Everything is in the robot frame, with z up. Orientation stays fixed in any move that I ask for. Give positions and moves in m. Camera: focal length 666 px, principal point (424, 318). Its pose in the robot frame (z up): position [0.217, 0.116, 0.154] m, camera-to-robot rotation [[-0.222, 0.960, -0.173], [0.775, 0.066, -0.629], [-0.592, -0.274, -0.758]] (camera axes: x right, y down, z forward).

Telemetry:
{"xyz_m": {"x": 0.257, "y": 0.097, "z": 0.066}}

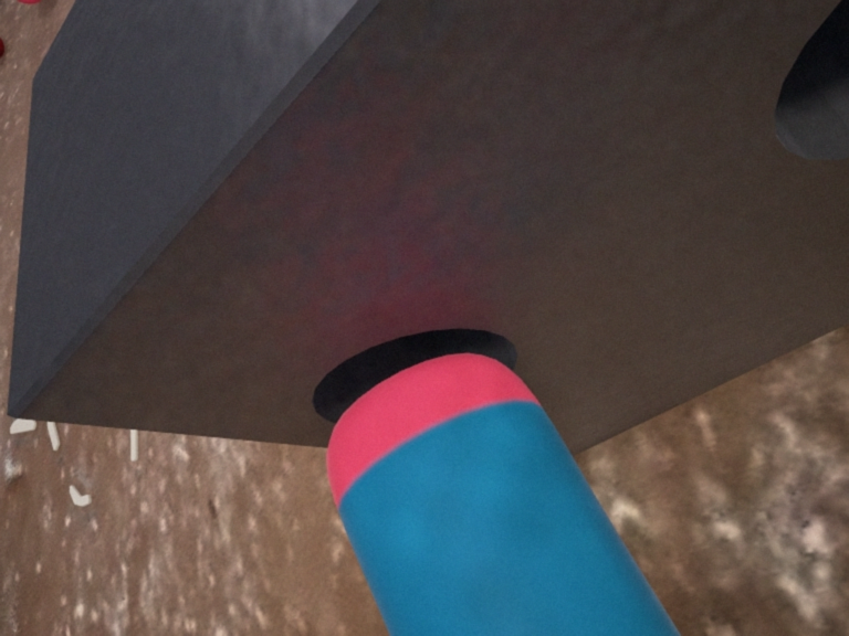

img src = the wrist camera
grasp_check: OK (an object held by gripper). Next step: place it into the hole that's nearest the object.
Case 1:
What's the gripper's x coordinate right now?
0.257
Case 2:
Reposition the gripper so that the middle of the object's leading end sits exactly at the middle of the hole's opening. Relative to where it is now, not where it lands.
{"x": -0.003, "y": -0.003, "z": -0.004}
